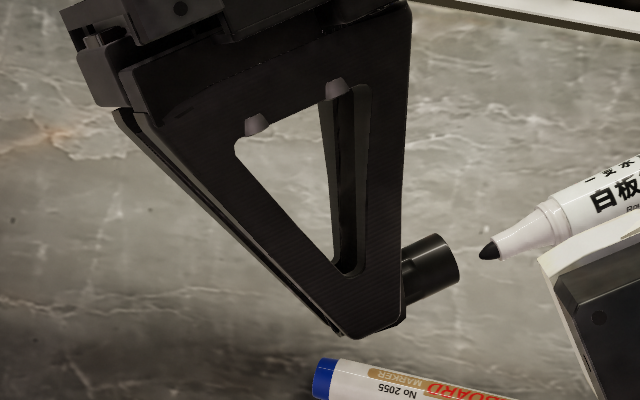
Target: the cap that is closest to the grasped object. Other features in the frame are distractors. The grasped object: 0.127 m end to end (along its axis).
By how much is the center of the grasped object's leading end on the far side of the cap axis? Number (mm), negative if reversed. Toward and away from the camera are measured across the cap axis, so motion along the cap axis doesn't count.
1.1
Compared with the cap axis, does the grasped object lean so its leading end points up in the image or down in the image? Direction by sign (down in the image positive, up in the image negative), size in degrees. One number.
-1
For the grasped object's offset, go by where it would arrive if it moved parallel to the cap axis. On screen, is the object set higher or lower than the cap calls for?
lower
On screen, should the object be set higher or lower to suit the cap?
higher
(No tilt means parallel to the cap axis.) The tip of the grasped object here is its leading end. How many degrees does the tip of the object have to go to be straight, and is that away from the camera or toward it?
4°, toward the camera
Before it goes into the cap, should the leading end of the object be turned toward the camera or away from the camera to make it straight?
toward
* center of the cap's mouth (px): (446, 257)
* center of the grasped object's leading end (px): (479, 257)
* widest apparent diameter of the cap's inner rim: 48 px
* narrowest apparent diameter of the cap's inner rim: 14 px
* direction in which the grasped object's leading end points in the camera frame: [-0.90, 0.40, -0.16]
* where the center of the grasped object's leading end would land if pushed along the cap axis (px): (451, 270)
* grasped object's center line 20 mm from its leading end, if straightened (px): (545, 225)
